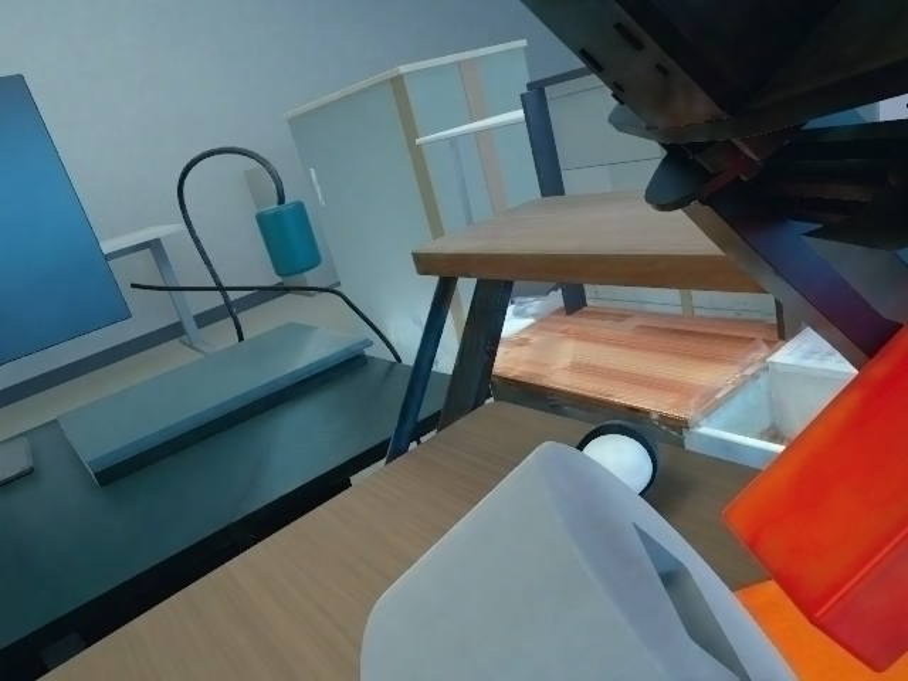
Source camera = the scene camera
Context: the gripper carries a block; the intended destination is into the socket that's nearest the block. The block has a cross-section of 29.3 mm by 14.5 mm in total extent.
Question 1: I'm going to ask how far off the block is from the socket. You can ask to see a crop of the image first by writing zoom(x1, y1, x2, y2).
zoom(438, 211, 908, 681)
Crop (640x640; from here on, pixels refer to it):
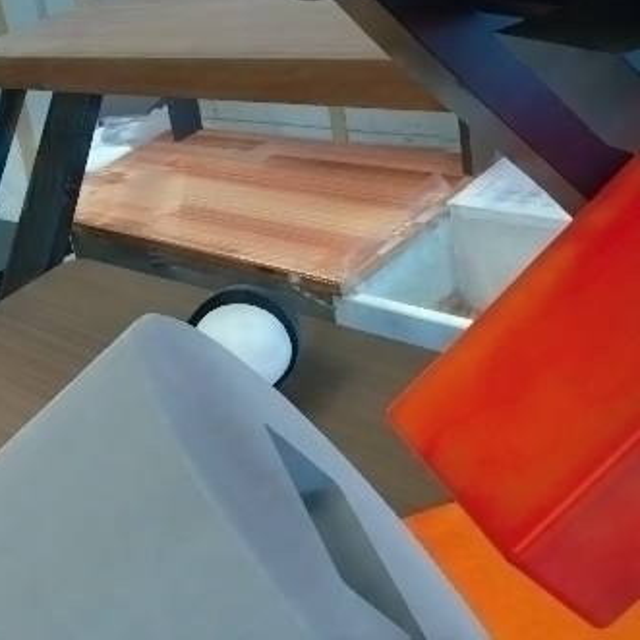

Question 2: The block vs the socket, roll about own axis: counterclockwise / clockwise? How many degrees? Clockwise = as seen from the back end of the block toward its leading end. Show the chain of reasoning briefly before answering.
Across its leading end, its midline runs from [433, 478] to [519, 544]
Matched to the socket, that would run from [435, 480] to [517, 541]
So it's rolled about 4° clockwise
Final answer: 4° clockwise

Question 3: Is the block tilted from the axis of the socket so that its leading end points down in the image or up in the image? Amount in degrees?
5° down

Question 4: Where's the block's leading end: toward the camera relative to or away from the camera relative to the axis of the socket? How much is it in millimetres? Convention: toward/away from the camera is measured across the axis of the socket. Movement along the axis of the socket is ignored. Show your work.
Leading end at [477, 511], socket at [339, 525]
Gap along the axis ≈ 18.4 mm
Pushed straight in, it lands at [356, 605]
Its miss has a component of 37.1 px toward the camera
Scale that way ≈ 1.84 px/mm
Offset = 37.1 / 1.84 = 20.2 mm
Final answer: 20.2 mm toward

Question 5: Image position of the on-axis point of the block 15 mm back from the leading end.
[572, 419]

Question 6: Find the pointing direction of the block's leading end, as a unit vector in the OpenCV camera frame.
[-0.62, 0.76, 0.18]

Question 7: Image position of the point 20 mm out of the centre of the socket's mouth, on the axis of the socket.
[448, 437]

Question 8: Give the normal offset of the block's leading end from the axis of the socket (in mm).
21.8
